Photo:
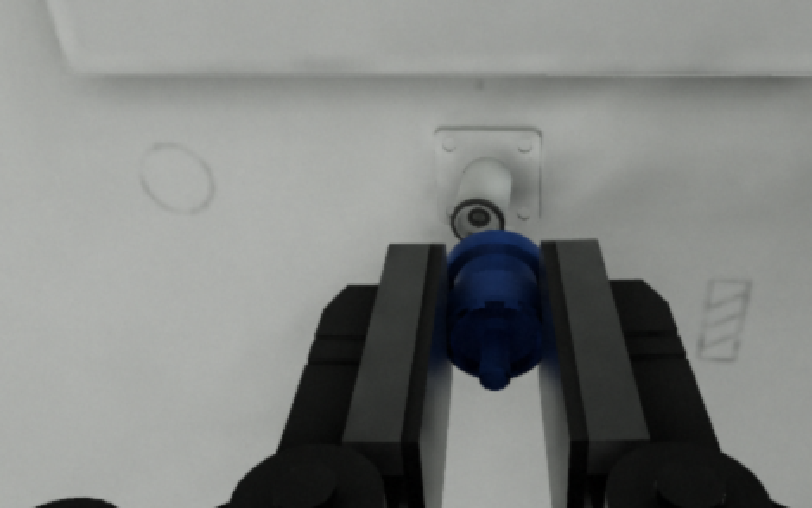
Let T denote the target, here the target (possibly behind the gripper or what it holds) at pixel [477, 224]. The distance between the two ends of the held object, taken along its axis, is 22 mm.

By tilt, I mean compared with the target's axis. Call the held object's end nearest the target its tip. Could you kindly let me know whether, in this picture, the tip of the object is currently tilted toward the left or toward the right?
The tip is tilted toward the left.

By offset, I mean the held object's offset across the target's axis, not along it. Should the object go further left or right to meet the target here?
left
